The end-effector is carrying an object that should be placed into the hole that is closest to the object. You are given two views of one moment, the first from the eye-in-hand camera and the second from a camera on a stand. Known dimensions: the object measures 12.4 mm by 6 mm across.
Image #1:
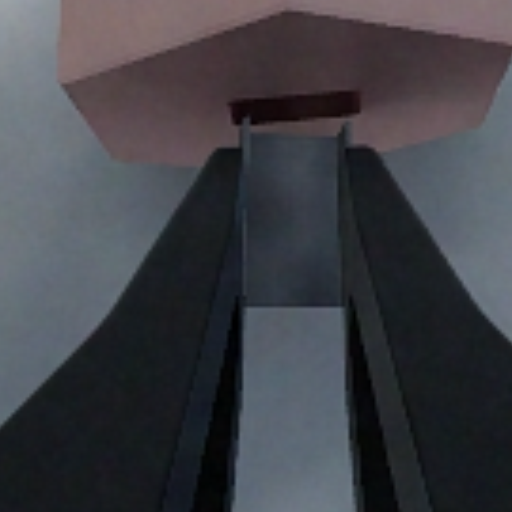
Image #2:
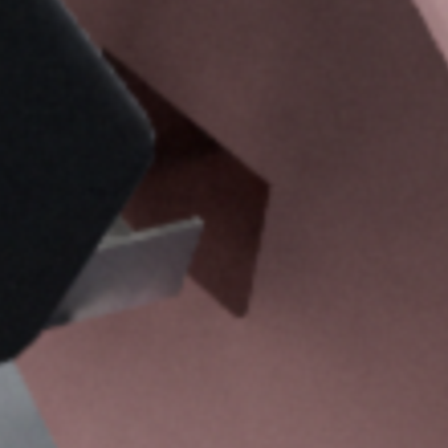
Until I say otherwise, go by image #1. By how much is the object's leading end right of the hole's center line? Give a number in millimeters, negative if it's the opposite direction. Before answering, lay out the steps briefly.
Leading end at [293, 127], hole at [296, 108]
Gap along the axis ≈ 2.4 mm
Pushed straight in, it lands at [292, 108]
Its miss has a component of 4.0 px left
Scale that way ≈ 8.44 px/mm
Offset = 4.0 / 8.44 = 0.5 mm
Answer: -0.5

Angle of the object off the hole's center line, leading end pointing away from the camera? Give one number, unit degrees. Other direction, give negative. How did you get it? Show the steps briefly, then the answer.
If it were straight, the object would be seen about 72° from end-on
It's seen about 71° from end-on
Its back end leans 72 - 71 = 1° closer to the camera, so its leading end points farther from the camera
Answer: 1

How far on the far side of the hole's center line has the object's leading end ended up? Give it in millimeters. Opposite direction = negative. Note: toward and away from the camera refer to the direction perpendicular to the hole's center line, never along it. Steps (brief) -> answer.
Image #1: leading end at [293, 127], hole at [296, 108]
Image #2: leading end at [133, 186], hole at [172, 184]
Let g be the gap along the axis, d the offset away from image #1's camera, and s the offset to the right in image #1
s ≈ -0.5 mm
In image #1 it looks 2.2 mm out along the axis: 0.94 g + 0.33 d = 2.2
In image #2 it looks -0.5 mm across the axis (down is positive): 0.76 d + 0.65 s = -0.5
Solving: g = 2.4 mm, d = -0.2 mm
Answer: -0.2

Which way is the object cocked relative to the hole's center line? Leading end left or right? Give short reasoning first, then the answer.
Leading end at [293, 127]
10 mm back along its center line: [294, 213]
If it were straight, that would be at [300, 213]
The difference has a component of 5.7 px left
At about 8.93 px/mm, that's 5.7 / 8.93 = 0.6 mm
Its back end leans asin(0.6 / 10) = 3° that way, so its leading end points right
Answer: Right

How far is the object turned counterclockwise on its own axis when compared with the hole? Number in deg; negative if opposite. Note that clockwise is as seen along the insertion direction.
-11

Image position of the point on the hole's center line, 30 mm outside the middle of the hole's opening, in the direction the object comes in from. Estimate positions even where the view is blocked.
[318, 385]

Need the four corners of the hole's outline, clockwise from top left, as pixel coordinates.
[227, 101], [362, 89], [360, 115], [233, 126]

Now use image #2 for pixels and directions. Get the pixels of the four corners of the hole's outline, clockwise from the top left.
[101, 45], [270, 185], [245, 325], [83, 183]

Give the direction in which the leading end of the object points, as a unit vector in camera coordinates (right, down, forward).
[0.85, -0.27, 0.45]

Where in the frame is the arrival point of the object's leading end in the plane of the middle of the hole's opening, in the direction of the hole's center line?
[167, 176]

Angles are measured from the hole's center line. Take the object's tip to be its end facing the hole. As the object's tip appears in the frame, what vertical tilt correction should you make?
Tip tilted up
